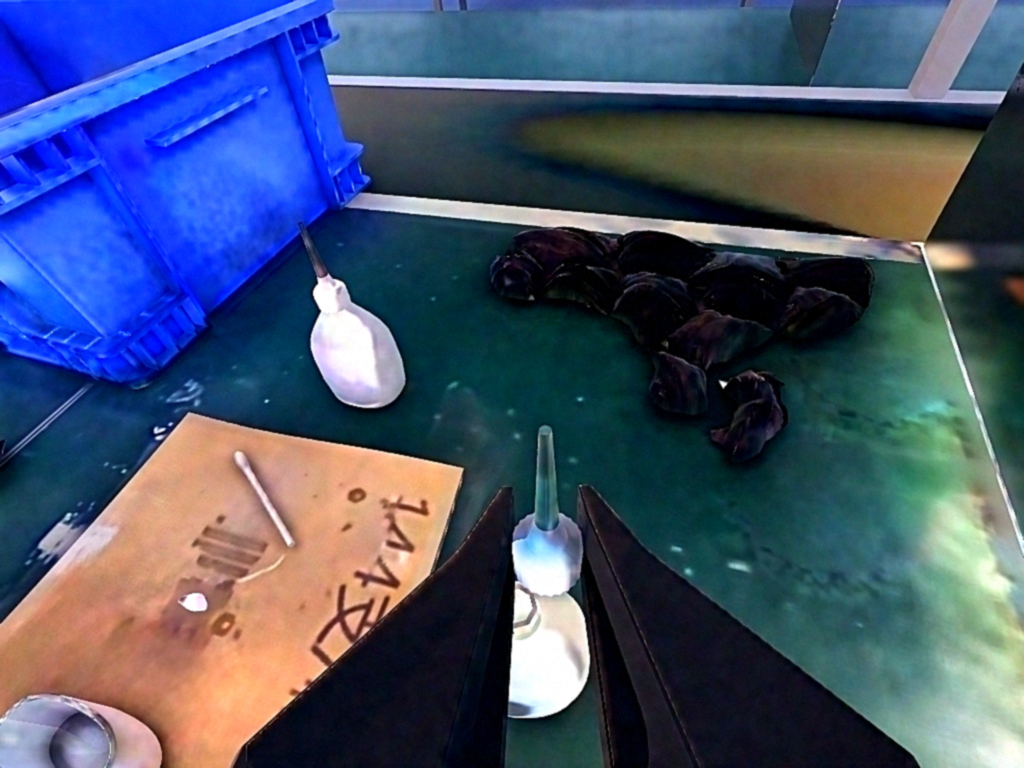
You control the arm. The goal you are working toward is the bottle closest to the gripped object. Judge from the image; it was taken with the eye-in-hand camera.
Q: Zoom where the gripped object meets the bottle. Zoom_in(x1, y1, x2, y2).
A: zoom_in(440, 460, 700, 720)
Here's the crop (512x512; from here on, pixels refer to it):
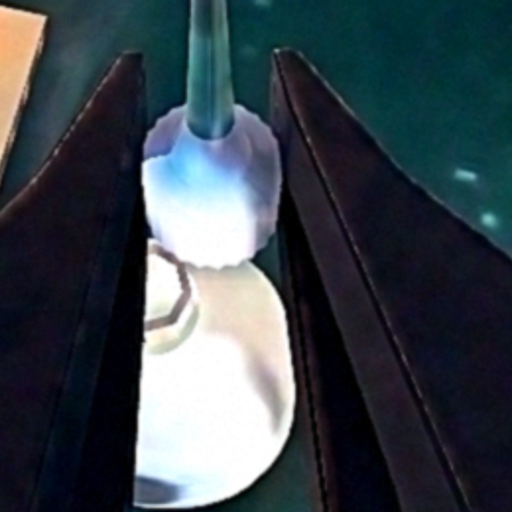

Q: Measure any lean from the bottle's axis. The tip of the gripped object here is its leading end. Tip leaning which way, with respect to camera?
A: Toward the camera.

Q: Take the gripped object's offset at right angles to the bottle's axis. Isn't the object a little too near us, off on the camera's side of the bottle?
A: Yes

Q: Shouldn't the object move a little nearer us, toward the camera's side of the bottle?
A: No
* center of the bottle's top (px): [149, 286]
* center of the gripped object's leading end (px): [211, 201]
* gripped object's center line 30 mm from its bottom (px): [208, 54]
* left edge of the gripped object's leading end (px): [143, 209]
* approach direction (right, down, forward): [0.07, 0.66, 0.75]
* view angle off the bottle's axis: 17°
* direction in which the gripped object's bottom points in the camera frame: [0.06, 0.73, 0.68]

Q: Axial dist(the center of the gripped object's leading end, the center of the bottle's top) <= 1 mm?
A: no
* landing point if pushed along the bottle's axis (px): [214, 290]
